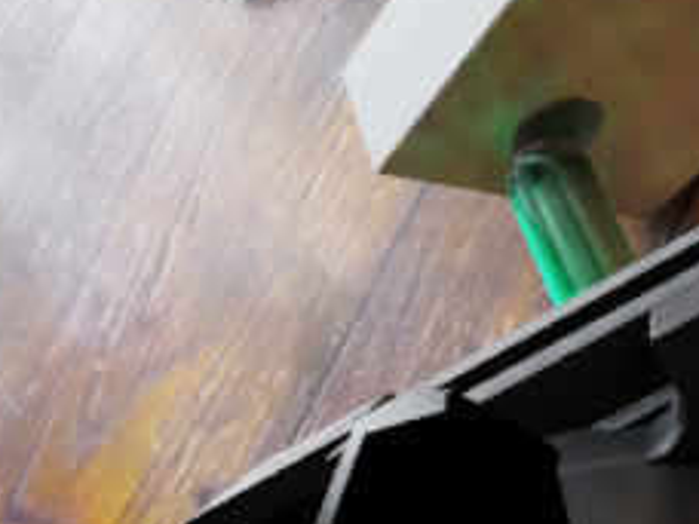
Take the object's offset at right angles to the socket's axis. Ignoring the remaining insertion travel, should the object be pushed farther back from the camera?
Yes.
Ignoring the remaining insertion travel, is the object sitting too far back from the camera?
No.
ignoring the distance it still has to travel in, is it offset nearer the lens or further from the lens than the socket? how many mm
nearer the lens, 2 mm
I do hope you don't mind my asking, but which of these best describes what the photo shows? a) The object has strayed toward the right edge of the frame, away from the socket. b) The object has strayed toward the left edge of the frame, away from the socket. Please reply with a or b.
b
